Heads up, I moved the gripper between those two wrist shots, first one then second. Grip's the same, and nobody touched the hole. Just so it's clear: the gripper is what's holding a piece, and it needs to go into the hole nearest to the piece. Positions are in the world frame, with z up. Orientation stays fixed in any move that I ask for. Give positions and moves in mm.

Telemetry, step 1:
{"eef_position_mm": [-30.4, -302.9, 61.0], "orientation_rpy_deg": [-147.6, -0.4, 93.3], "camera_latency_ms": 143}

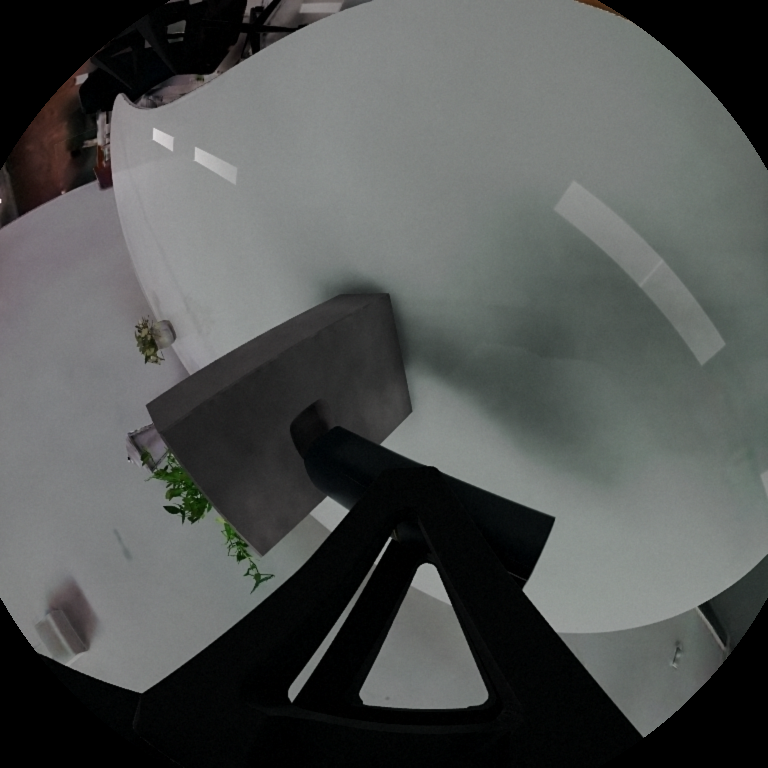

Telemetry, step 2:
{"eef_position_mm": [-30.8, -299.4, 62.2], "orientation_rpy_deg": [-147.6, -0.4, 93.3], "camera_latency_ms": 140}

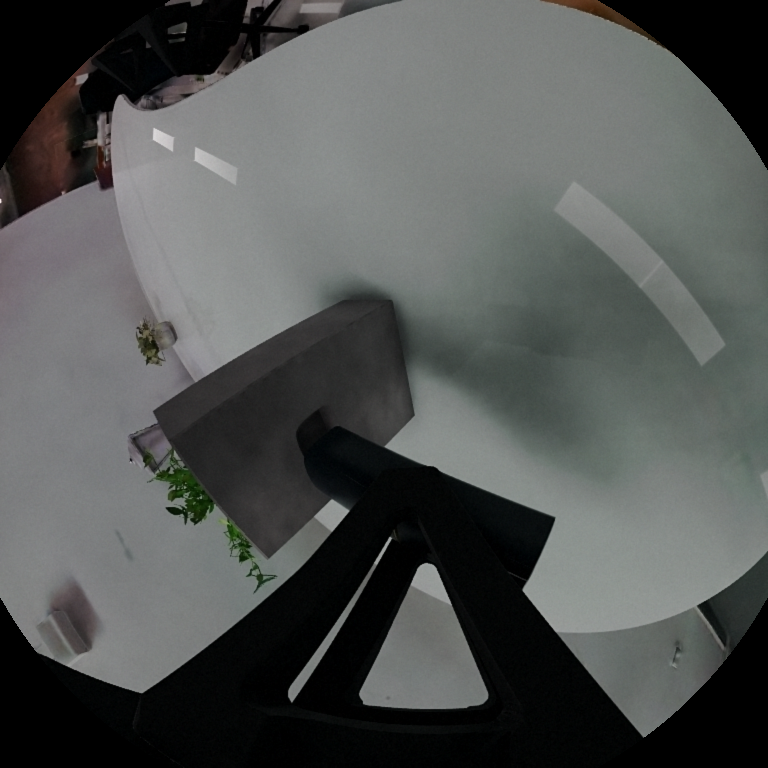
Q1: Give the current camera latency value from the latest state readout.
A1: 140 ms
